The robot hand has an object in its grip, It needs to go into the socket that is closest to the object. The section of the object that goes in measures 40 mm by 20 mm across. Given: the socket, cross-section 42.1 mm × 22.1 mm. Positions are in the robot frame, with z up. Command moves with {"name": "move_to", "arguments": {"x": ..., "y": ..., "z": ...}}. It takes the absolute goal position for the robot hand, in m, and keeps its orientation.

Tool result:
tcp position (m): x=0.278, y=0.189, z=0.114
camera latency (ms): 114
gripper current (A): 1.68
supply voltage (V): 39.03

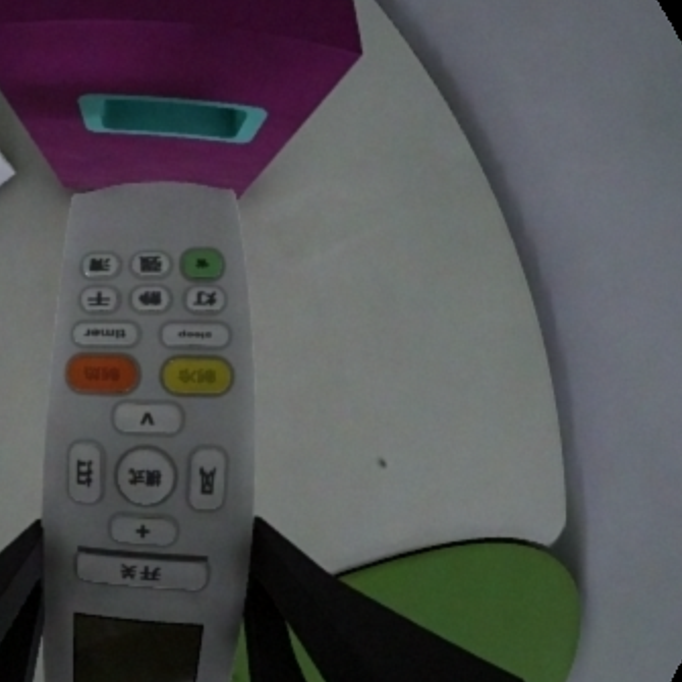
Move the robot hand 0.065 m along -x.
{"name": "move_to", "arguments": {"x": 0.213, "y": 0.189, "z": 0.114}}
